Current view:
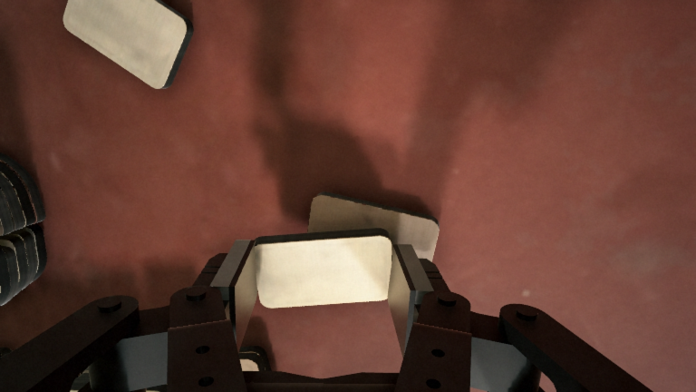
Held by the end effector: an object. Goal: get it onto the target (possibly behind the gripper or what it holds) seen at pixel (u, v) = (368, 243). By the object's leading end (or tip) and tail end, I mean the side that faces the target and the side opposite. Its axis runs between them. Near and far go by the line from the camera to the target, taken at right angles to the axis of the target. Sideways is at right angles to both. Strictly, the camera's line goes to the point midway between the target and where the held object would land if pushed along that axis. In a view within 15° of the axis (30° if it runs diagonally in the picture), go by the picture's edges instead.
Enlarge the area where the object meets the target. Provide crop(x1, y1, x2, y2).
crop(160, 12, 540, 392)
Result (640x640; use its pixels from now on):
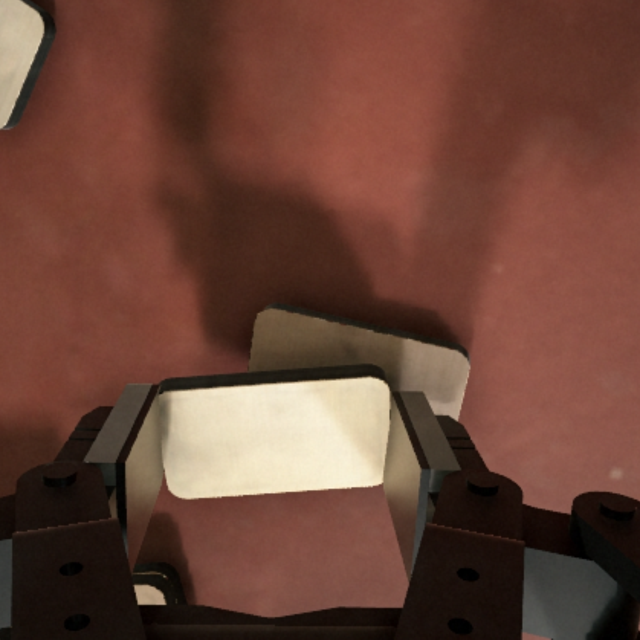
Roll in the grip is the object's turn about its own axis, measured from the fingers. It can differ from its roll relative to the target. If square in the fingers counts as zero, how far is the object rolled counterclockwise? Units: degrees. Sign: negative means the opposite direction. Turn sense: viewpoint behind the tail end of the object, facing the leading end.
7
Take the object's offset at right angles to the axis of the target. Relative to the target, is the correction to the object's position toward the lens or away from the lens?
Toward the lens
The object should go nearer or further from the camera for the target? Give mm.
Nearer, 11.2 mm.
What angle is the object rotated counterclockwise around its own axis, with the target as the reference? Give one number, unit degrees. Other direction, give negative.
12
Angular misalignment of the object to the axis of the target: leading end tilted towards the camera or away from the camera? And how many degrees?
6° towards
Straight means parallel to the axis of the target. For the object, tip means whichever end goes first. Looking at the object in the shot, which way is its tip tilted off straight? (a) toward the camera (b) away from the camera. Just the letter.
a
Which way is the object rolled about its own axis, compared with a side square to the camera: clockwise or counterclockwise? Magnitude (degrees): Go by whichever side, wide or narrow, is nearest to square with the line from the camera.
7° counterclockwise
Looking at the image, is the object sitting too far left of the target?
Yes
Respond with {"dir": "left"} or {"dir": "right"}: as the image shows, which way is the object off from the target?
{"dir": "left"}
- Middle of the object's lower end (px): [275, 426]
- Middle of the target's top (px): [350, 389]
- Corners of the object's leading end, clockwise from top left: [150, 378], [386, 361], [389, 469], [173, 484]
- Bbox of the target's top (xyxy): [239, 303, 475, 475]
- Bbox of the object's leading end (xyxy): [150, 361, 389, 484]
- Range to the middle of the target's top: 16.5 cm
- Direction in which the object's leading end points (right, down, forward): [-0.03, -0.50, 0.87]
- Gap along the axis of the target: 11.5 mm
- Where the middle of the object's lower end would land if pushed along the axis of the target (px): [289, 405]
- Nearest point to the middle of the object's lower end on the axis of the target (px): [340, 409]
